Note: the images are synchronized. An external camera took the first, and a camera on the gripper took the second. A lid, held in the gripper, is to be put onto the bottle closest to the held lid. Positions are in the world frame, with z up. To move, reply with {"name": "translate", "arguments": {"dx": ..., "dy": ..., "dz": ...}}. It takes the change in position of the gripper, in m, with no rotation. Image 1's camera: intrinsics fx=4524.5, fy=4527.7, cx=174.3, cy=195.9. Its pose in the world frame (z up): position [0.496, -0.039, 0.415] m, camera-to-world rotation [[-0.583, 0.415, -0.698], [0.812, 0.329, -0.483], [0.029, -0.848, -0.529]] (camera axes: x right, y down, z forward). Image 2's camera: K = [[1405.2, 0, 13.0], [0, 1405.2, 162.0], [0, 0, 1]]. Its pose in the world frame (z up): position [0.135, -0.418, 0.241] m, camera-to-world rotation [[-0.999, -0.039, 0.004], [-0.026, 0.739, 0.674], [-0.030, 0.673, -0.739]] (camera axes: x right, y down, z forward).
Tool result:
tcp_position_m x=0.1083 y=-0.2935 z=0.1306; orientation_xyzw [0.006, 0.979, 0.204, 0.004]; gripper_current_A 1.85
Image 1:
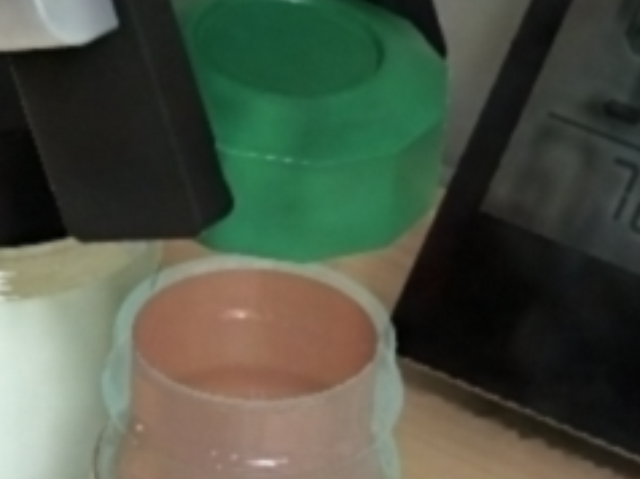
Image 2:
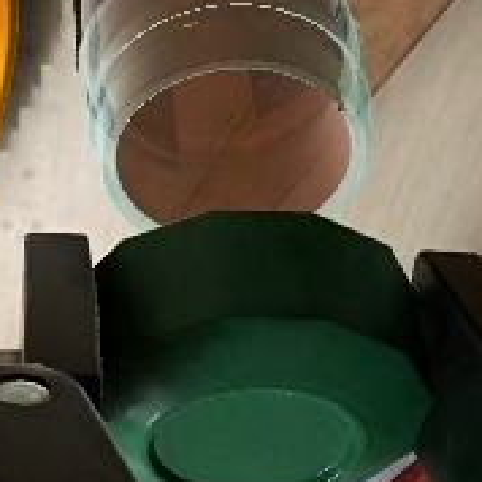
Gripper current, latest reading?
1.85 A
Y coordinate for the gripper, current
-0.2935
